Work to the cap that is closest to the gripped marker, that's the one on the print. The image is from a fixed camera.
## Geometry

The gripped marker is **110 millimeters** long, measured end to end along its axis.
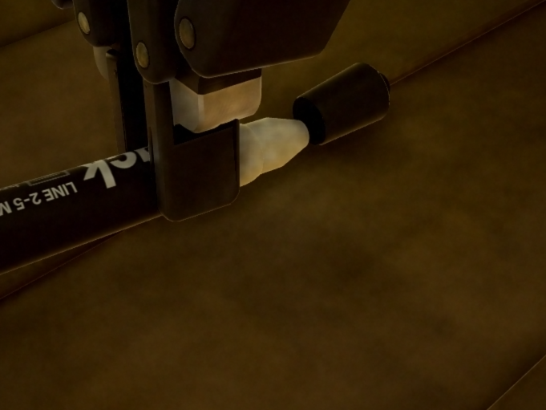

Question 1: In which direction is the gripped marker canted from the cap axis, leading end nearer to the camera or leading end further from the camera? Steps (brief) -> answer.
If it were straight, the gripped marker would be seen about 60° from end-on
It's seen about 54° from end-on
Its rear end leans 60 - 54 = 6° nearer to the camera, so its leading end points further from the camera
Answer: further
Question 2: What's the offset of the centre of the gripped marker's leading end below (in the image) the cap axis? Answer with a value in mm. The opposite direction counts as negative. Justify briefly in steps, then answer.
Leading end at (300,133), cap at (309,121)
Gap along the axis ≈ 2.7 mm
Pushed straight in, it lands at (307,130)
Its miss has a component of 7.0 px toward the bottom of the picture
Scale that way ≈ 3.48 px/mm
Offset = 7.0 / 3.48 = 2.0 mm
Answer: 2.0
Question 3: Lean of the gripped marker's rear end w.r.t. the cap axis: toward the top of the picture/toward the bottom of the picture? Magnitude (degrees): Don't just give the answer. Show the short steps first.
Leading end at (300,133)
50 mm back along its center line: (145,183)
If it were straight, that would be at (150,210)
The difference has a component of 25.2 px toward the top of the picture
At about 3.94 px/mm, that's 25.2 / 3.94 = 6.4 mm
Its rear end leans asin(6.4 / 50) = 7° that way, so its leading end points toward the bottom of the picture
Answer: 7° up
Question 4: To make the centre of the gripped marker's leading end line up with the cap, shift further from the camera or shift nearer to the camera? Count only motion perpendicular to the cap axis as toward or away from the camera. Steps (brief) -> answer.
Leading end at (300,133), cap at (309,121)
Gap along the axis ≈ 2.7 mm
Pushed straight in, it lands at (307,130)
Its miss has a component of 5.7 px further from the camera
Scale that way ≈ 1.82 px/mm
Offset = 5.7 / 1.82 = 3.1 mm
Answer: nearer
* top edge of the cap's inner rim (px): (298,97)
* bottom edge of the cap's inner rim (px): (320,144)
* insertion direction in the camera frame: [0.81, -0.45, 0.36]
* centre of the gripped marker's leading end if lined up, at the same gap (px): (302,124)
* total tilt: 10°
